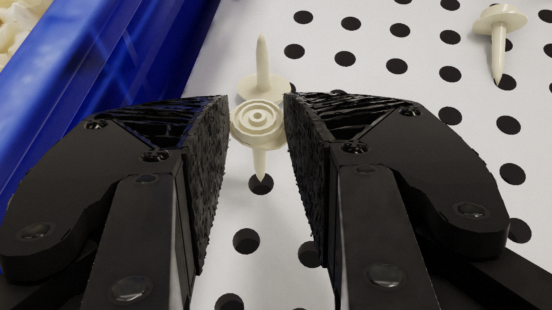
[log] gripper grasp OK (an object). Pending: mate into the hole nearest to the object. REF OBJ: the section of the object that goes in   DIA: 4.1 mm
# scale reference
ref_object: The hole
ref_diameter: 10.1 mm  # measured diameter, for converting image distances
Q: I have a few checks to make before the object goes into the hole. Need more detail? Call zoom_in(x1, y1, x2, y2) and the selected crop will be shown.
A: zoom_in(220, 120, 320, 220)
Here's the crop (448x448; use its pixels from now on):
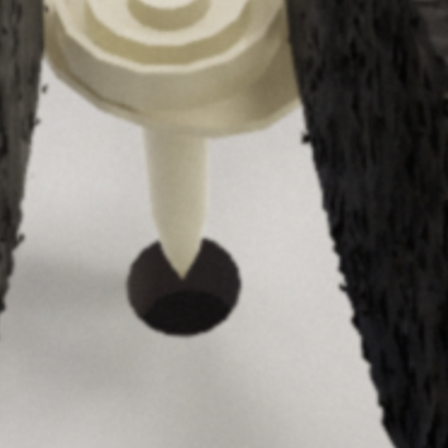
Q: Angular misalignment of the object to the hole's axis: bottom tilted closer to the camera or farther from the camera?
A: closer
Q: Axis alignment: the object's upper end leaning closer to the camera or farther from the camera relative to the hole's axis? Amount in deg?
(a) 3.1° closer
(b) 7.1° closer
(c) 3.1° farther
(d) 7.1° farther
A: d
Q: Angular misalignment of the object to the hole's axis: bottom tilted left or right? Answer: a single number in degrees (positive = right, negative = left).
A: -1.3
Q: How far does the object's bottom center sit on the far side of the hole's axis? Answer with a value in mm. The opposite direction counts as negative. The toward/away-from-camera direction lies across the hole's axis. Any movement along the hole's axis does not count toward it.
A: 0.1
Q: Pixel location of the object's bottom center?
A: (182, 280)
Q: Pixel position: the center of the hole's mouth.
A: (183, 284)
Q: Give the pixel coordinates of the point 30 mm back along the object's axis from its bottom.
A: (171, 58)
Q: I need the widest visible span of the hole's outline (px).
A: 114 px
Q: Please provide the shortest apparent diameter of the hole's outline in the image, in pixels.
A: 102 px
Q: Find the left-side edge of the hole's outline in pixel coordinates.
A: (126, 289)
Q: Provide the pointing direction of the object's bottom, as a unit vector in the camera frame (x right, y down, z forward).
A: [0.00, 0.62, 0.79]
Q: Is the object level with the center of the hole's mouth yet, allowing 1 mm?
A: yes
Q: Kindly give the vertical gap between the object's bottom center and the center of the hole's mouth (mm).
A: 0.8 mm
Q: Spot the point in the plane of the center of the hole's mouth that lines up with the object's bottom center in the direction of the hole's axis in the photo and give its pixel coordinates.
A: (183, 283)
